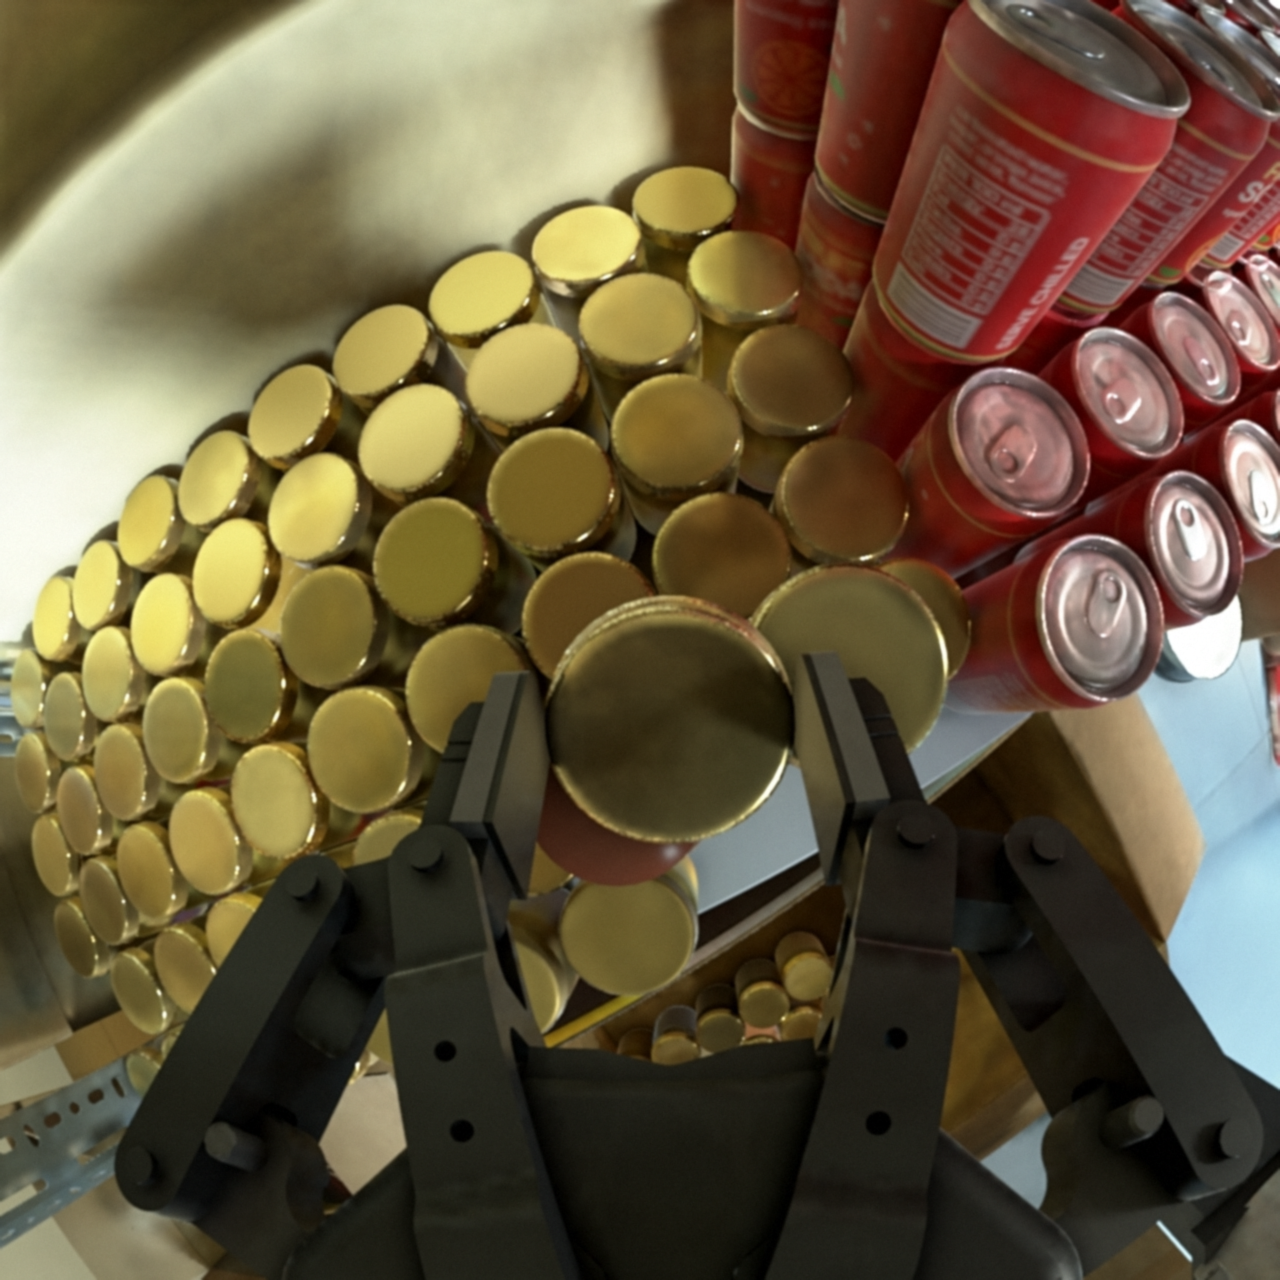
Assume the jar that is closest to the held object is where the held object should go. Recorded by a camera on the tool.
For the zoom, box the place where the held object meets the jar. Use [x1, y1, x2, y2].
[330, 410, 930, 1010]
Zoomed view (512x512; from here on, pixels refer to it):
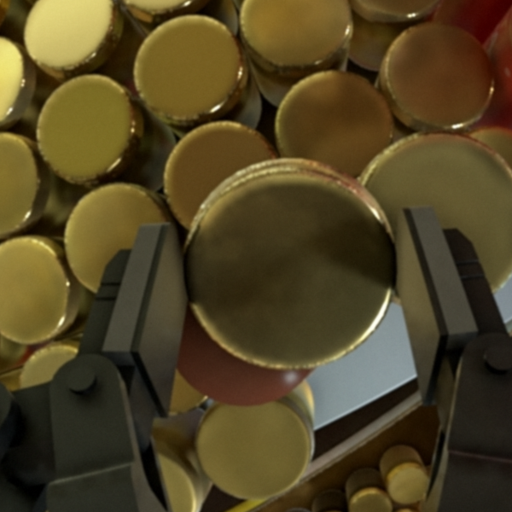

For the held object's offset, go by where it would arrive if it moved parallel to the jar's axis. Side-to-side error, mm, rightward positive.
13.6 mm

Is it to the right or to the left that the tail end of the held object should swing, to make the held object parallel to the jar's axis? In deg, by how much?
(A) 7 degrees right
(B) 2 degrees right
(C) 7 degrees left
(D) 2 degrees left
D

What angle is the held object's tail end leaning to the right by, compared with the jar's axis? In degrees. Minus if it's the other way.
2

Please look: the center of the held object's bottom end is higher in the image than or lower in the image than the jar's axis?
Higher

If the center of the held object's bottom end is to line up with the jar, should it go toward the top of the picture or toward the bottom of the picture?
Down

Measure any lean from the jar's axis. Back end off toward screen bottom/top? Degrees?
Toward screen bottom, 17°

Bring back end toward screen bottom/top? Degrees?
Toward screen top, 17°

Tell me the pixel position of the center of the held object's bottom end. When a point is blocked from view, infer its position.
(290, 262)

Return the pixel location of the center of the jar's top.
(241, 329)

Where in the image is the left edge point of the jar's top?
(162, 327)

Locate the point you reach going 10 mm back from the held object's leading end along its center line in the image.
(290, 276)

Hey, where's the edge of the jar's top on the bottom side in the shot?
(241, 407)

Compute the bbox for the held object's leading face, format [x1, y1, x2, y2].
[187, 158, 393, 354]

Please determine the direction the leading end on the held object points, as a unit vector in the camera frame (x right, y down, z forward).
[0.05, -0.20, 0.98]

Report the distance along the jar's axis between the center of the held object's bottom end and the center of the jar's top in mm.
Can't tell exactly from nearly end-on: about 7 to 23 mm. A side view would help.

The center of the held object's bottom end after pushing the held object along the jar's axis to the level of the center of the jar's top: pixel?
(292, 261)

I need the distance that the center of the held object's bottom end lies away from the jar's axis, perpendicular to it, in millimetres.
22.8 mm
